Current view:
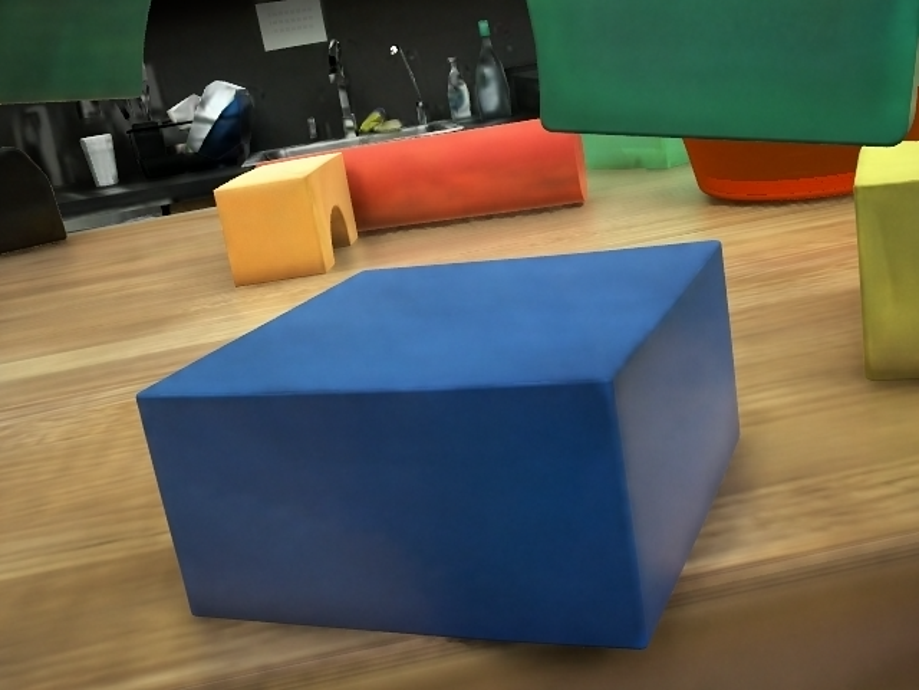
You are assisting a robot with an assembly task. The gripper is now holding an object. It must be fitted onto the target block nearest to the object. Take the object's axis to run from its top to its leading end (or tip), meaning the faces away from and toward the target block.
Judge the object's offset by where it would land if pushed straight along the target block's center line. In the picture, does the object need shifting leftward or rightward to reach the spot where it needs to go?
It needs shifting rightward.
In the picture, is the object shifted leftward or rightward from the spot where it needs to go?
It's shifted leftward.
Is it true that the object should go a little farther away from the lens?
Yes
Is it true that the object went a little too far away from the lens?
No
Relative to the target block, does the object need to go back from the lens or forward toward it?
Back from the lens, 26.3 mm.
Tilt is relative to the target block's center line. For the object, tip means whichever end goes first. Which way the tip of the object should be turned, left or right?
It should be turned to the right.
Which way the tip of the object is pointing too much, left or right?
It points too much to the left.
